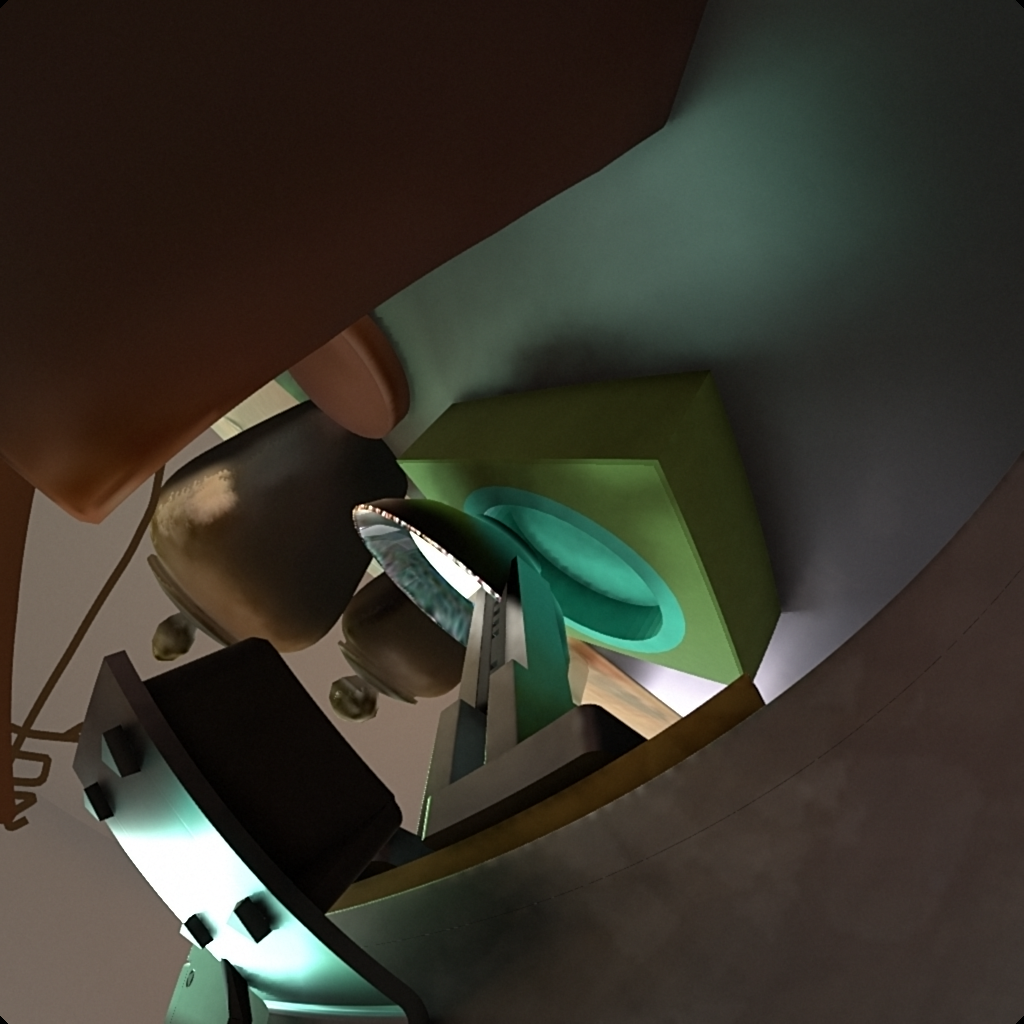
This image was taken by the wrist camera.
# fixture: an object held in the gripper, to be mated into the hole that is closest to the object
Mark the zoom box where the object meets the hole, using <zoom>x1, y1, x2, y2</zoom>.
<zoom>260, 180, 770, 690</zoom>
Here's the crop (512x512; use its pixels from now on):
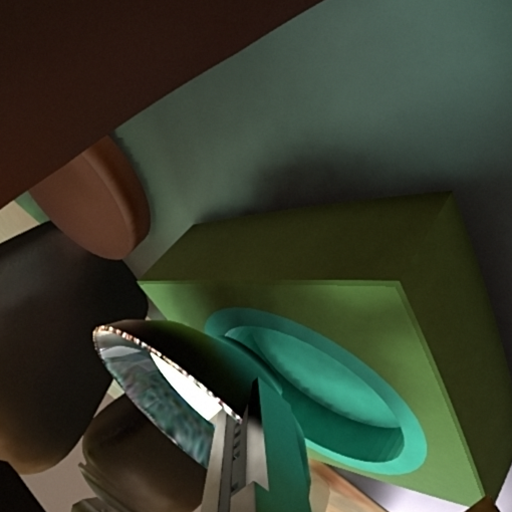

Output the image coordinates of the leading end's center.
x=246, y=367

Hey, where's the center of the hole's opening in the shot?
x=308, y=401

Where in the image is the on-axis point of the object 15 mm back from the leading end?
x=217, y=401

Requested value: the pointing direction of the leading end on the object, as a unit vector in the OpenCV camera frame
[0.60, -0.68, 0.41]

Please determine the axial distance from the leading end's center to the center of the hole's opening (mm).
5.9 mm

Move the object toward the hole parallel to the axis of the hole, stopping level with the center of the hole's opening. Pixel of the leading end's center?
x=256, y=354

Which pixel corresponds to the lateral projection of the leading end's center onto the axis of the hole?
x=299, y=414

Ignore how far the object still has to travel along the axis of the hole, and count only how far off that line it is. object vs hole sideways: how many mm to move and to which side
23.4 mm, right

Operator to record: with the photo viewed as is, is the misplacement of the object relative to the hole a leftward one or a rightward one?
Leftward

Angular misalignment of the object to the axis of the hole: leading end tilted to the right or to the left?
right

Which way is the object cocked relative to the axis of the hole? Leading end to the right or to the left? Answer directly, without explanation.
right

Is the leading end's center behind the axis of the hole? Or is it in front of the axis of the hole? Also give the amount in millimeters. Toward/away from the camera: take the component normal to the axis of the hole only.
in front, 6.9 mm

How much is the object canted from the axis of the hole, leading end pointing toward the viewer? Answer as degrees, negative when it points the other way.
0

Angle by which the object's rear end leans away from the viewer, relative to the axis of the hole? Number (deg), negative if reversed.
0

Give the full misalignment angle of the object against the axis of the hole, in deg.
3°
